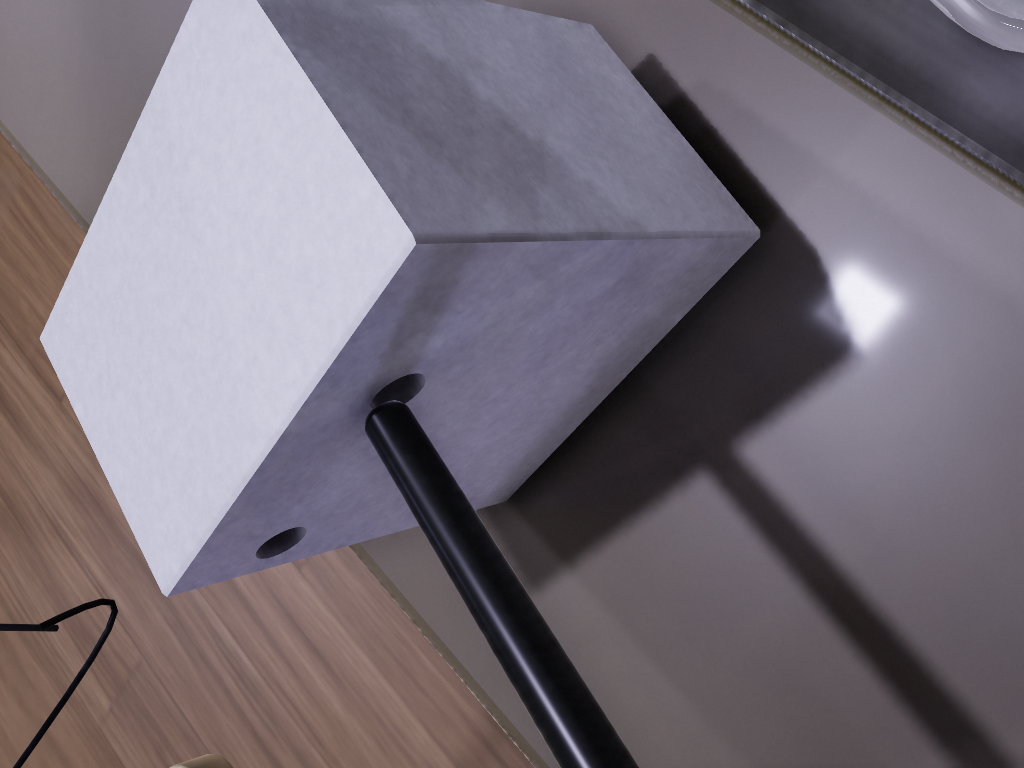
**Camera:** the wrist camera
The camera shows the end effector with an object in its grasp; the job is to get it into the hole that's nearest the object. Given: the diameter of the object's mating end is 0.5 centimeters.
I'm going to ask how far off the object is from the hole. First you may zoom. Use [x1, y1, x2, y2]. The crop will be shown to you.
[220, 210, 630, 620]
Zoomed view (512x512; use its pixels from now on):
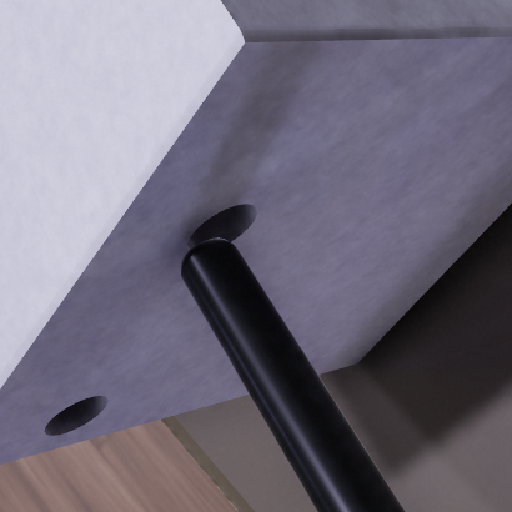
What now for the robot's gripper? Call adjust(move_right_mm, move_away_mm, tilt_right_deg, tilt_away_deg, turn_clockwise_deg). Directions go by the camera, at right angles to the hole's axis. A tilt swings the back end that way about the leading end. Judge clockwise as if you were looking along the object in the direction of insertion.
adjust(2.1, 0.7, 0, 8, 0)
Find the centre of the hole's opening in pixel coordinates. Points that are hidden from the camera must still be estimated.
(222, 229)
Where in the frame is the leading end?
(203, 253)
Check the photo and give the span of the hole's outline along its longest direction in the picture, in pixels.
79 px
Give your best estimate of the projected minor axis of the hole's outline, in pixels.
31 px
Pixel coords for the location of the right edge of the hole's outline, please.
(256, 208)
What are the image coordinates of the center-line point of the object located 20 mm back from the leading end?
(338, 474)
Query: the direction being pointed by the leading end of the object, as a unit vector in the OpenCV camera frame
[-0.51, -0.72, 0.47]
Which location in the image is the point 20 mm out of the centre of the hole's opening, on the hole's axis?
(362, 454)
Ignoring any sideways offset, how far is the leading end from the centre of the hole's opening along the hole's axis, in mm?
1 mm
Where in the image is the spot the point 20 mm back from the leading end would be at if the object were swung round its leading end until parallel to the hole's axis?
(343, 483)
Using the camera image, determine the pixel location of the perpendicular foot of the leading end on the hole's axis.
(230, 241)
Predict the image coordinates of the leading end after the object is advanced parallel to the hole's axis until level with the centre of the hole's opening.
(195, 240)
